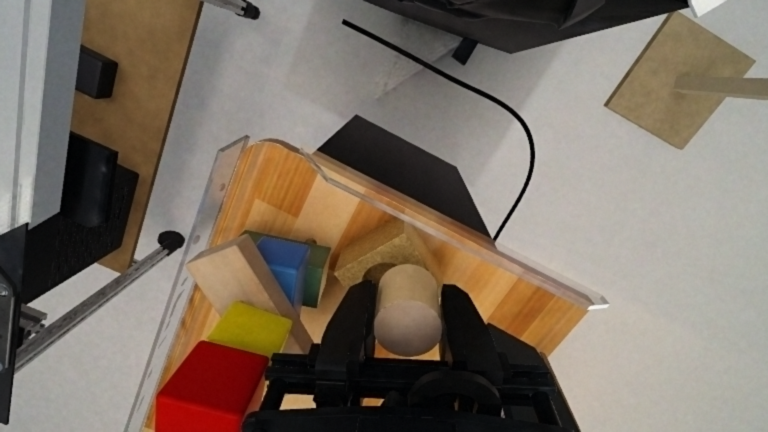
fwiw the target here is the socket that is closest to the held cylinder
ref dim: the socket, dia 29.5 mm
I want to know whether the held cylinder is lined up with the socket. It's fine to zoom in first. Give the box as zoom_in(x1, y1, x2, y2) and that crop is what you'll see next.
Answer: zoom_in(300, 170, 480, 350)
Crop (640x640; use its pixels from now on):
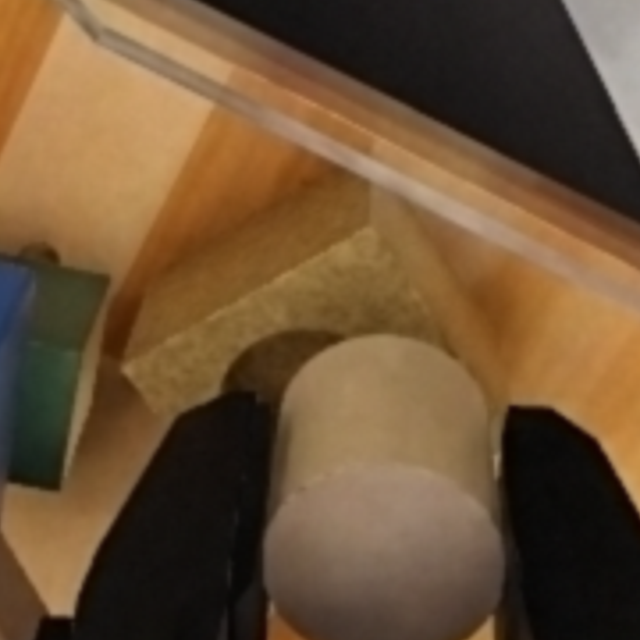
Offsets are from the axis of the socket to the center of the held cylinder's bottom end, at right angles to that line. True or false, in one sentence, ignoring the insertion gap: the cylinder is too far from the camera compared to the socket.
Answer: False, it is not too far from the camera.
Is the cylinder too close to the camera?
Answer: Yes.
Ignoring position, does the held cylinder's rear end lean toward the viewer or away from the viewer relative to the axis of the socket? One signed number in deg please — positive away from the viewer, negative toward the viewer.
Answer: 0.1
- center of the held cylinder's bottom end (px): (383, 425)
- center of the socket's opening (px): (307, 408)
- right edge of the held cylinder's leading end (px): (488, 431)
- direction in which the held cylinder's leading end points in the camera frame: [0.06, -0.37, 0.93]
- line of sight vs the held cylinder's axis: 32.8°
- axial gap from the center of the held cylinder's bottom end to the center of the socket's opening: 31 mm
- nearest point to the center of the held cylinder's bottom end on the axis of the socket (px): (296, 527)
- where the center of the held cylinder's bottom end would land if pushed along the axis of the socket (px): (382, 317)
